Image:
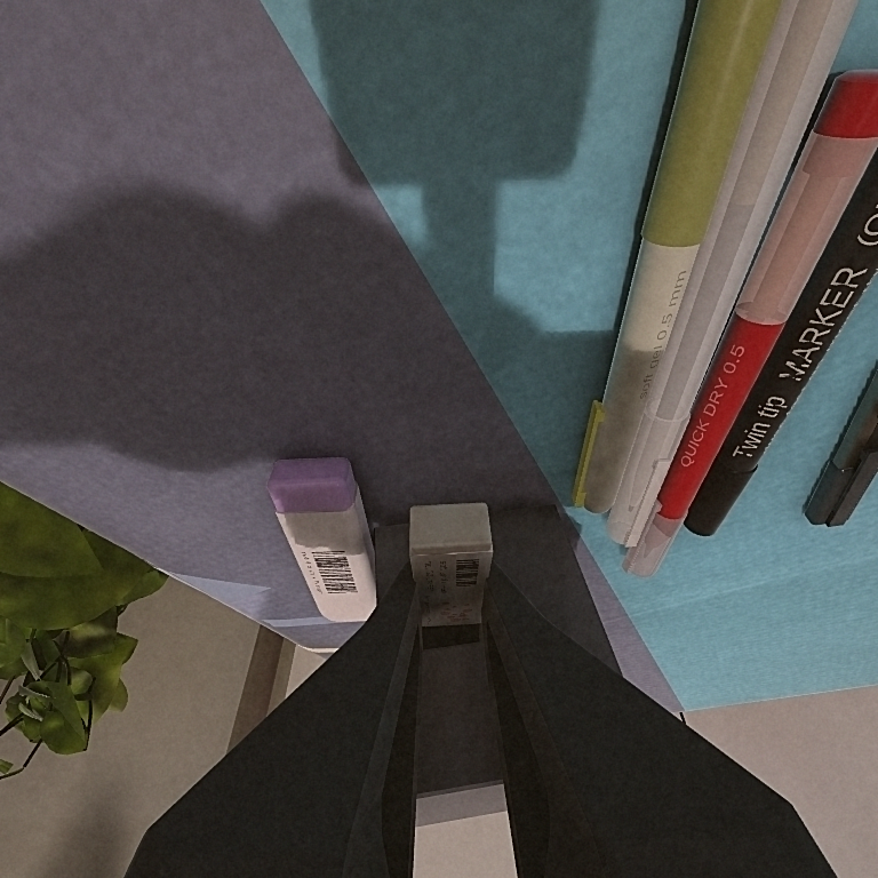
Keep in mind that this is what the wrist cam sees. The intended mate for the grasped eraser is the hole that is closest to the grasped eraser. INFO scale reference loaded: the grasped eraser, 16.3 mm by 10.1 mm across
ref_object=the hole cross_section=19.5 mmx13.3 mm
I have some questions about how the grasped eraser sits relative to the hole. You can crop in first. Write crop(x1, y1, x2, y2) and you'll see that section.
crop(350, 460, 620, 730)
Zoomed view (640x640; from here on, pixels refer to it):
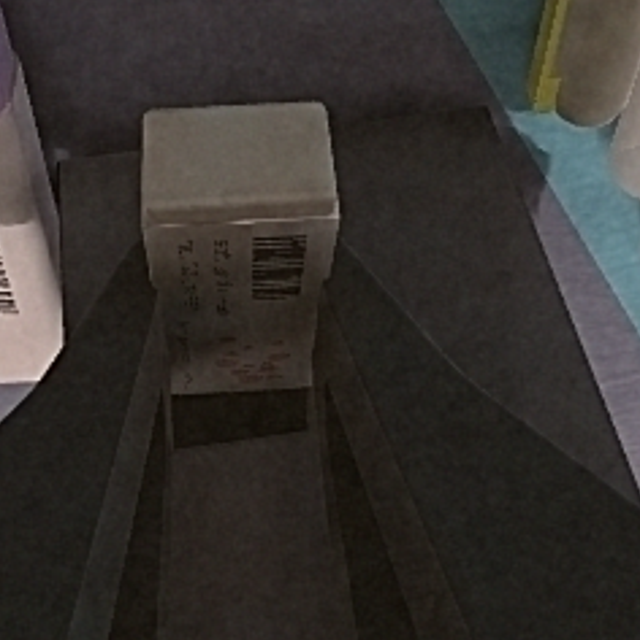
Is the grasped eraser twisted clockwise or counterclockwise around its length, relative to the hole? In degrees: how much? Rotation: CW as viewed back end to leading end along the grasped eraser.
5° clockwise
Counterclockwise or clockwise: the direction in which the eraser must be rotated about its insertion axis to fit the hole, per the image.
counterclockwise
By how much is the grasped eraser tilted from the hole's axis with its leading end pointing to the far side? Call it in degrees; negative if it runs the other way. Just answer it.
+8
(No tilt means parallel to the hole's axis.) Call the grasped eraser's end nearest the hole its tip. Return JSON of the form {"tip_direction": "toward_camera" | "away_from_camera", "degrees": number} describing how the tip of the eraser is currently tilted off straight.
{"tip_direction": "away_from_camera", "degrees": 8}
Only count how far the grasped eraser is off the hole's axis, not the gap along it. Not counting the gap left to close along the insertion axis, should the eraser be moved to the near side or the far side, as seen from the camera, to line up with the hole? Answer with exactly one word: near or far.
near
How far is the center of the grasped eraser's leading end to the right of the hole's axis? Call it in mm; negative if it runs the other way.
-0.6
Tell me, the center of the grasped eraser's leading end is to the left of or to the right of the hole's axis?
Left
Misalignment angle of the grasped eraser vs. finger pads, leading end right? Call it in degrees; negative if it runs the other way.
0
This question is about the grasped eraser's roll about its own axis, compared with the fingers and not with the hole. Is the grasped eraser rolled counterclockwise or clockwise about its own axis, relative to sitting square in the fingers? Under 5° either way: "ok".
ok
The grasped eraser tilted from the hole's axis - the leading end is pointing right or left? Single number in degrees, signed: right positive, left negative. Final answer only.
-1
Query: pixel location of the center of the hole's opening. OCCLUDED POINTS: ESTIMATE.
(243, 382)
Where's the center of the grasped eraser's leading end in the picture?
(237, 352)
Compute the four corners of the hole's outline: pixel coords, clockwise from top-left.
(157, 341), (312, 319), (335, 426), (168, 451)
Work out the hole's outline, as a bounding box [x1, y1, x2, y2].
[157, 319, 335, 451]
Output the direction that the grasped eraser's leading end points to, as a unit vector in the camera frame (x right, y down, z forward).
[0.02, 0.62, 0.79]
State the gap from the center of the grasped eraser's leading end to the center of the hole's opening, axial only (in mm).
3.5
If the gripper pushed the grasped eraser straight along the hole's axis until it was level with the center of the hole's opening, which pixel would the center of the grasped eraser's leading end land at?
(238, 365)
